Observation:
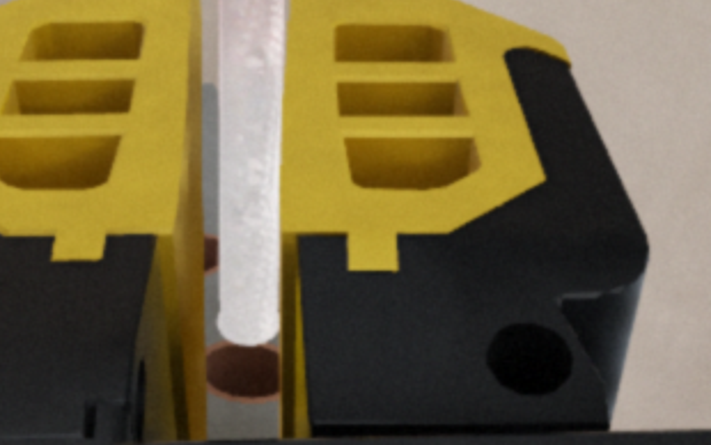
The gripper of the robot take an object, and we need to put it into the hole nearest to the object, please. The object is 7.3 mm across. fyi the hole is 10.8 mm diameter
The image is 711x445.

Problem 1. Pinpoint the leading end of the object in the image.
[248, 323]

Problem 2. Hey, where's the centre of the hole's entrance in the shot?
[247, 370]

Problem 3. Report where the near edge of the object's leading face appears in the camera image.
[246, 345]

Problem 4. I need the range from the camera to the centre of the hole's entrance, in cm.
20.8 cm

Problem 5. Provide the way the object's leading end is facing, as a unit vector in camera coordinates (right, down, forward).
[-0.03, 0.84, 0.54]

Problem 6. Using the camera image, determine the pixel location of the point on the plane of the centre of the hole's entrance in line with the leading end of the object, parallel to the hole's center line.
[245, 360]

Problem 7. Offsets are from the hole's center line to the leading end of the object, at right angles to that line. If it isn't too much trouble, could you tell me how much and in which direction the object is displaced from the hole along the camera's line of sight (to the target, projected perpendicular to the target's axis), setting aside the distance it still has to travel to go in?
2.1 mm away from the camera

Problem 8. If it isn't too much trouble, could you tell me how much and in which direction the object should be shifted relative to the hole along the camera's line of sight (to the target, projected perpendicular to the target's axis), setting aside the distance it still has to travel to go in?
2.1 mm toward the camera

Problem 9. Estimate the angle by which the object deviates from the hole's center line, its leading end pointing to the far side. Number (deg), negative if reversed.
11

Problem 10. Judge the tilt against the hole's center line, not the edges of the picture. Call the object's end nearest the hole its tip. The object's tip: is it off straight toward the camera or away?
Away, by 11°.

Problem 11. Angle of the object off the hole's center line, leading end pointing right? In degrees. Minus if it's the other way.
4

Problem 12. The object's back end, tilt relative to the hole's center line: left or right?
left

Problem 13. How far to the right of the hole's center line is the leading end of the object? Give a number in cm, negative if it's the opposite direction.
-0.04

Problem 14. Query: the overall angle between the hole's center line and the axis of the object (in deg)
12°
